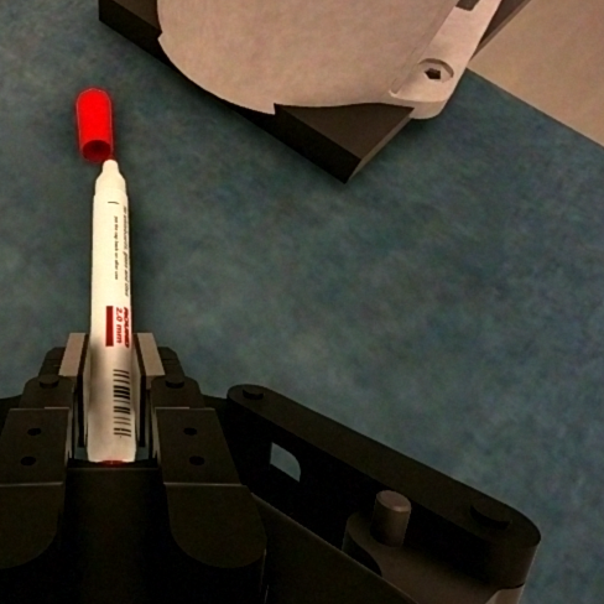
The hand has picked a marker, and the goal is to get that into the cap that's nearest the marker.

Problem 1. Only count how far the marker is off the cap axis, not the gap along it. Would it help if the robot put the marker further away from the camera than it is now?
Yes
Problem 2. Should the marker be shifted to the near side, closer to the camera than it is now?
No
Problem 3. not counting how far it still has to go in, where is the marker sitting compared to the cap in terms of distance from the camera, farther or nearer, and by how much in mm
nearer, 8 mm
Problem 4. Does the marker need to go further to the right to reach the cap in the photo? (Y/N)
N
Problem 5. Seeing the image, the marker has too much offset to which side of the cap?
The right
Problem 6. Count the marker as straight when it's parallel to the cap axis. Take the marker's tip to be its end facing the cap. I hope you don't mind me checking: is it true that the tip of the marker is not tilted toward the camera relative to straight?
Yes
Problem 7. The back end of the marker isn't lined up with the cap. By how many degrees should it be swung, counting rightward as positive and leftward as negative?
+3.5°
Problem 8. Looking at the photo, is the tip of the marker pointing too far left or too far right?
It's pointing too far right.
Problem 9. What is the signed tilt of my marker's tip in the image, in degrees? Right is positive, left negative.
3.5°
